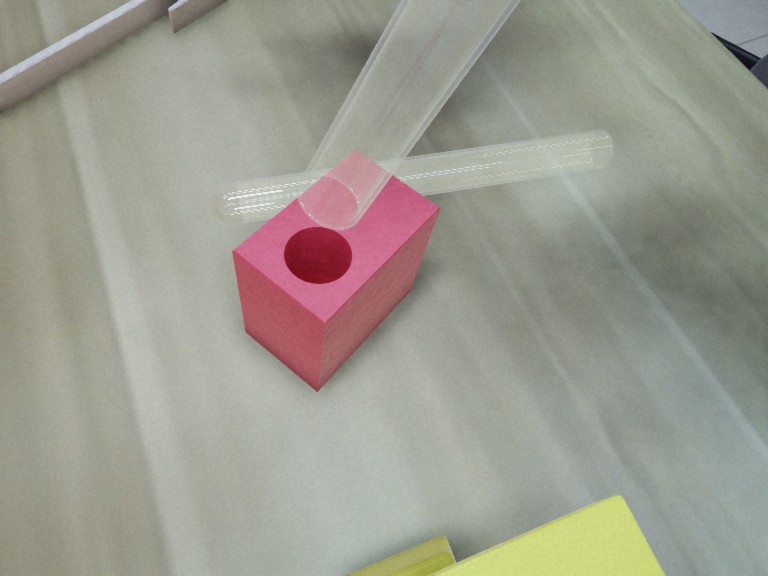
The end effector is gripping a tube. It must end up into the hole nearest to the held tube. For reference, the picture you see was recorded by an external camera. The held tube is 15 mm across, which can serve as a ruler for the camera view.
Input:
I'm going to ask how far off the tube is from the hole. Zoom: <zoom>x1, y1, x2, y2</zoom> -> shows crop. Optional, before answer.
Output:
<zoom>150, 0, 580, 430</zoom>
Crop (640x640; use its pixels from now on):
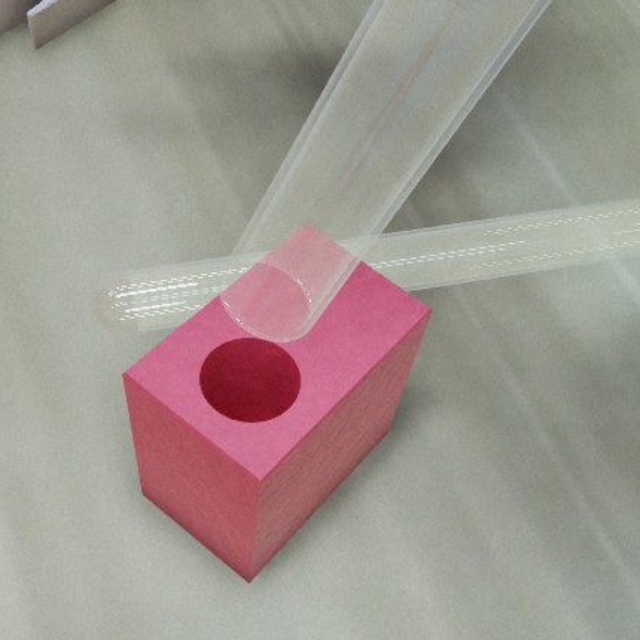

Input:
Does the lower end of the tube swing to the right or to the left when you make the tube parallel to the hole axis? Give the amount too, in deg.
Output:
19 deg right

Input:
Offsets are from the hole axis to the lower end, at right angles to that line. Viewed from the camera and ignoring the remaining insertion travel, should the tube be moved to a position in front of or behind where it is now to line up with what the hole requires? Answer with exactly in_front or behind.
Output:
in_front

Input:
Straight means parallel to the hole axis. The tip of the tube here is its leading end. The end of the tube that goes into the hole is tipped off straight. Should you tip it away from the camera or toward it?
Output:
away

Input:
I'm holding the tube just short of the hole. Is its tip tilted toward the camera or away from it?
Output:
Toward the camera.
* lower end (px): [267, 299]
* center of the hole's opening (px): [250, 378]
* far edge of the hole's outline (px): [254, 337]
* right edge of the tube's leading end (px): [314, 315]
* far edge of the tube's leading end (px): [269, 261]
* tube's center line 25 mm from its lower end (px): [345, 178]
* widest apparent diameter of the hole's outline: 102 px
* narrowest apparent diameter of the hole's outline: 84 px

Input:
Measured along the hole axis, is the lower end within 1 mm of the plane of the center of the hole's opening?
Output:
no
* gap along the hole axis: 18 mm
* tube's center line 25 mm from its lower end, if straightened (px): [278, 167]
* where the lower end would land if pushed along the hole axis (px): [260, 370]
